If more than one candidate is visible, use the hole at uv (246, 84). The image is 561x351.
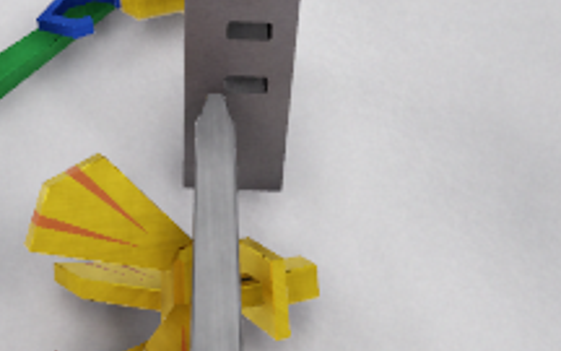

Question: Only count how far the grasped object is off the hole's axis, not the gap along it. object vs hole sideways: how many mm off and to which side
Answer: 8.3 mm, left
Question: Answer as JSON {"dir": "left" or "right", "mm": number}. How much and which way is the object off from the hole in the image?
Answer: {"dir": "left", "mm": 8.3}
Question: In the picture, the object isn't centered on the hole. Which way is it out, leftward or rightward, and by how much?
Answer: Leftward, 8.3 mm
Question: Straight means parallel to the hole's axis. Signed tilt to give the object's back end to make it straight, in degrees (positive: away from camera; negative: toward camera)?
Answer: +9°
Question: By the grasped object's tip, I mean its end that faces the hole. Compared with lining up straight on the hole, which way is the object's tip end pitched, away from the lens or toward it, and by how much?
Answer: Away from the lens, 9°
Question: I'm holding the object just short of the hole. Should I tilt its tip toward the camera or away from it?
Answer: Toward the camera.
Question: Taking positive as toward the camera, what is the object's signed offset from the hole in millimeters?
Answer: -4.0 mm
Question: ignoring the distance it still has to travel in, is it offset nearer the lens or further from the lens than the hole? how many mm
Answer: further from the lens, 4.0 mm
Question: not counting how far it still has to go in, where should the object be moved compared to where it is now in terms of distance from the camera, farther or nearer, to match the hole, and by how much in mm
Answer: nearer, 4.0 mm
